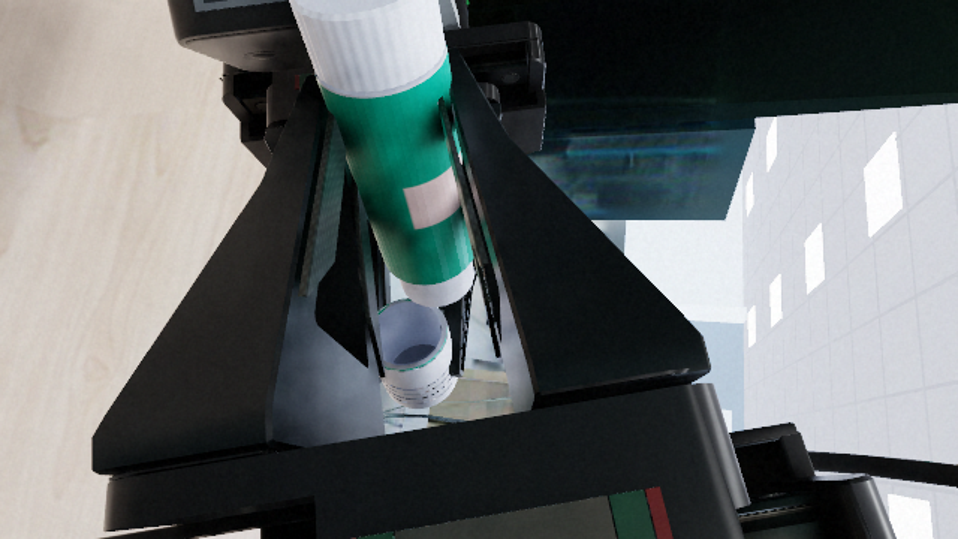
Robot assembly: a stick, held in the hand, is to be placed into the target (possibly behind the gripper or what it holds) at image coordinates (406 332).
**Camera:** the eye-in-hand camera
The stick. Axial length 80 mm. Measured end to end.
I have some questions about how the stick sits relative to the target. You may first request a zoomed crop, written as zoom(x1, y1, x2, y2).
zoom(290, 0, 690, 400)
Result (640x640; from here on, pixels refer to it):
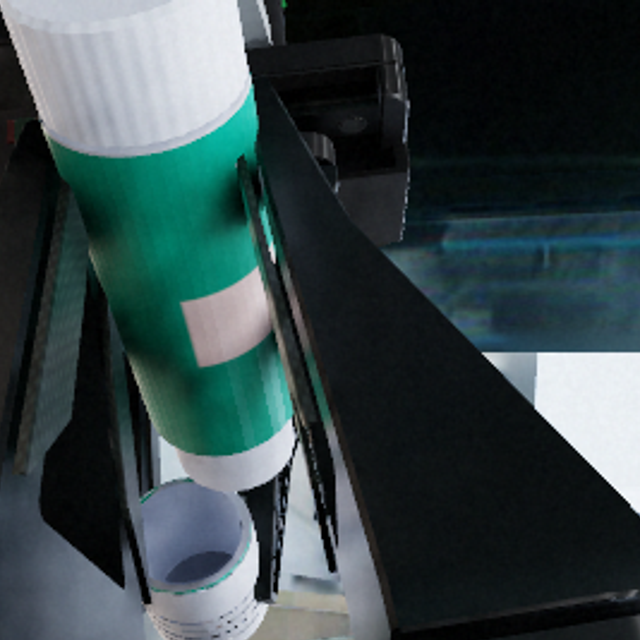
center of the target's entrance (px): x=185, y=532
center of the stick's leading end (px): x=235, y=442
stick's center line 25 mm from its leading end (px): x=209, y=341
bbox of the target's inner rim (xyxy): [127, 483, 242, 584]
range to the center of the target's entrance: 16.9 cm
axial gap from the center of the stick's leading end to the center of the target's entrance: 20 mm
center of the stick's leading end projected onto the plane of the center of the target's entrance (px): x=250, y=503

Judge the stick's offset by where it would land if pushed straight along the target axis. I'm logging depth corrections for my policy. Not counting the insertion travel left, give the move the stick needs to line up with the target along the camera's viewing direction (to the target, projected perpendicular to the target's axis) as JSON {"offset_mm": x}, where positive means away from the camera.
{"offset_mm": -2}

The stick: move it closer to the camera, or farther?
Closer

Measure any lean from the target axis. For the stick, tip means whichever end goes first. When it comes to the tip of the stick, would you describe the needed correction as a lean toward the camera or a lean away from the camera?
Away

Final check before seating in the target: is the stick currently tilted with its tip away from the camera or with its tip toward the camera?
It is tilted with its tip 2° toward the camera.

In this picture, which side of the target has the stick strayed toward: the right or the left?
It has strayed toward the right.

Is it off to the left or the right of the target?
right

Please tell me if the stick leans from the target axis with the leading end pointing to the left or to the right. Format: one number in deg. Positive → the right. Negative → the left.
1
